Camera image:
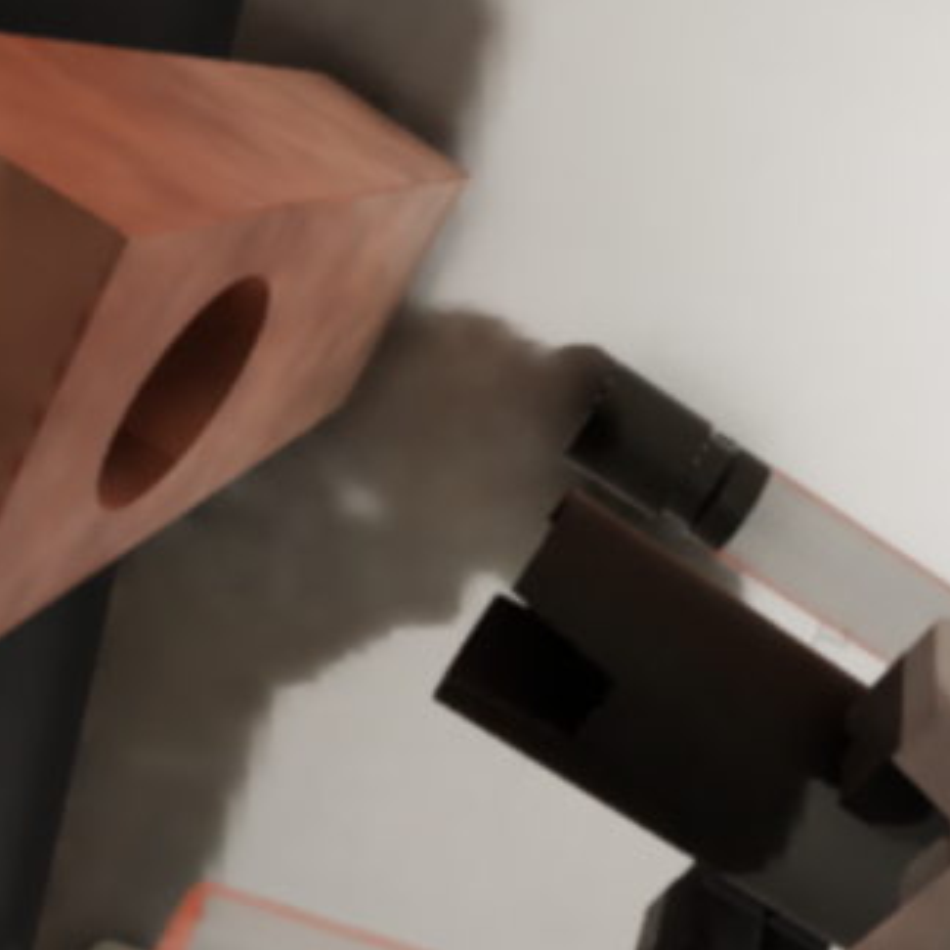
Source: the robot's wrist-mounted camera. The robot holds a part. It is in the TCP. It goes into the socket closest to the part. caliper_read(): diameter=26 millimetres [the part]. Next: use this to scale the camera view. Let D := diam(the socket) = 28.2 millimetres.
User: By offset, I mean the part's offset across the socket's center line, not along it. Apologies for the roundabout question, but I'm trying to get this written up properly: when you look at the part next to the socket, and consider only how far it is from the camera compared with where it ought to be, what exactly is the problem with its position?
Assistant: It's too close to the camera

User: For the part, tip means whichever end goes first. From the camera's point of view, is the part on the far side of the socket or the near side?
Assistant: The near side

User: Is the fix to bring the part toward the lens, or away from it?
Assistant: Away from the lens, 4.2 mm.
